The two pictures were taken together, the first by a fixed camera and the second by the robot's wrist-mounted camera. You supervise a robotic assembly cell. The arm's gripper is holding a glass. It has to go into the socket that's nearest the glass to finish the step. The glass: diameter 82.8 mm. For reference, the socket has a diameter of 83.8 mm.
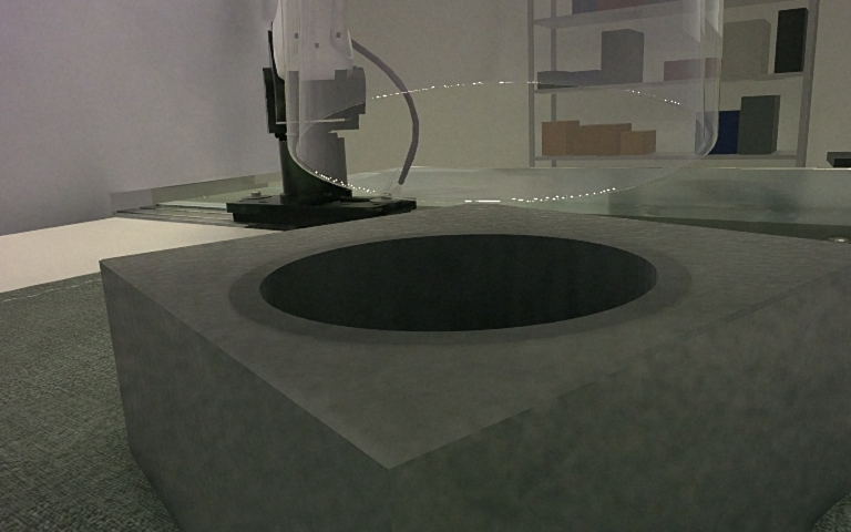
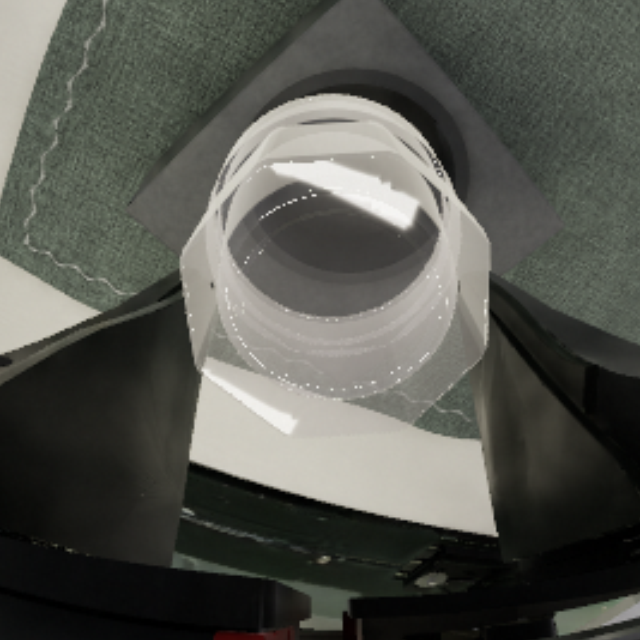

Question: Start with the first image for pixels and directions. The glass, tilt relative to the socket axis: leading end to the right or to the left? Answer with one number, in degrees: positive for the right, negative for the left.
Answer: 0
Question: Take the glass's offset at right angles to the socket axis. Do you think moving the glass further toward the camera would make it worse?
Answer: Yes
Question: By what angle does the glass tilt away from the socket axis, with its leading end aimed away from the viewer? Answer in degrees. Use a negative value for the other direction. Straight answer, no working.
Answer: 15
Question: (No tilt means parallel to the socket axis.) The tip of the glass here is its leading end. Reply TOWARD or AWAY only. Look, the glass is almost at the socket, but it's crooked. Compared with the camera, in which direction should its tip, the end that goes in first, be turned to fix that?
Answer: TOWARD
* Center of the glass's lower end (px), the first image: (495, 127)
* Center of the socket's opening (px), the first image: (455, 268)
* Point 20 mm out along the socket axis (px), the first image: (452, 177)
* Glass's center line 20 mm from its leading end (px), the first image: (494, 23)
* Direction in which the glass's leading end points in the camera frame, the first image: [0.05, 0.88, 0.46]
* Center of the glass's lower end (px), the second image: (332, 213)
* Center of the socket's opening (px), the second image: (353, 185)
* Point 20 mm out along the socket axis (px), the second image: (356, 207)
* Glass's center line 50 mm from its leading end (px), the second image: (334, 253)
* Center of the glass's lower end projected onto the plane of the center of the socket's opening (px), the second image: (329, 178)
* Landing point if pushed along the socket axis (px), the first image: (498, 271)
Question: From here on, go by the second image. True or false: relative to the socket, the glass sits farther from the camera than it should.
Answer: False
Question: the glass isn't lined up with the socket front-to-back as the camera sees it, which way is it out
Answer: forward, toward the camera
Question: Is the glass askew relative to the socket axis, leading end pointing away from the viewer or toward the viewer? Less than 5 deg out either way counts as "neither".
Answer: Away
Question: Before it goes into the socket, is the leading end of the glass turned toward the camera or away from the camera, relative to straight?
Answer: away
